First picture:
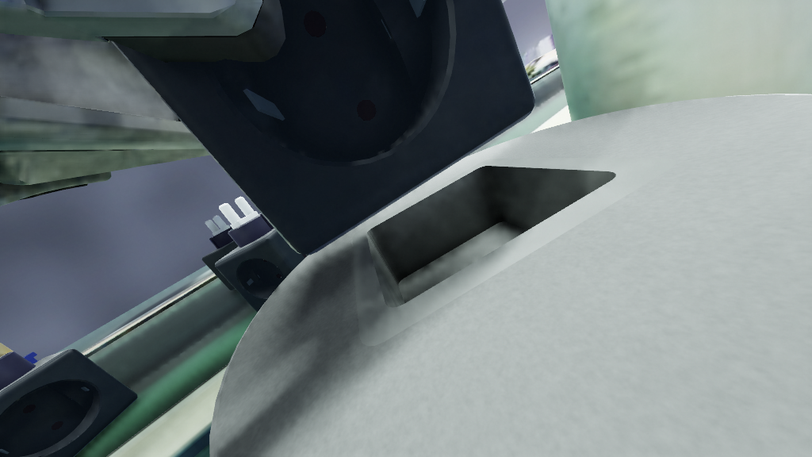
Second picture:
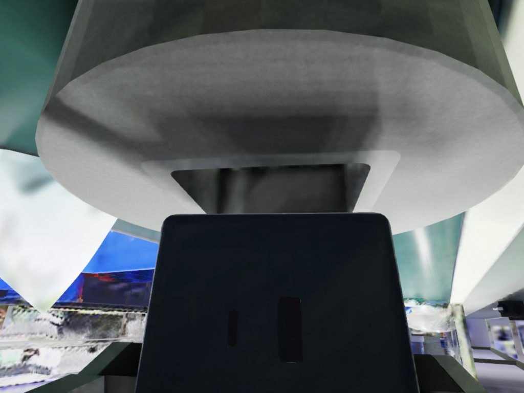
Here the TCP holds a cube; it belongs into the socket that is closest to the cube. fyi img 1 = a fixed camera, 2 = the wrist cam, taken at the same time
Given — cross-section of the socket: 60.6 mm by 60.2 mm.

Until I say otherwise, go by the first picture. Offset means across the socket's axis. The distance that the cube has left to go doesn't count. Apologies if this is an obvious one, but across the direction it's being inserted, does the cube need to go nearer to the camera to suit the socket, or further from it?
further
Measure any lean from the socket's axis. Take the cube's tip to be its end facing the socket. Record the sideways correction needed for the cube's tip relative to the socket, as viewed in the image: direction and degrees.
Left, 5°
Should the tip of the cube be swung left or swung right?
It should be swung left.
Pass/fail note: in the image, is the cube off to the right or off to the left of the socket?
Off to the left
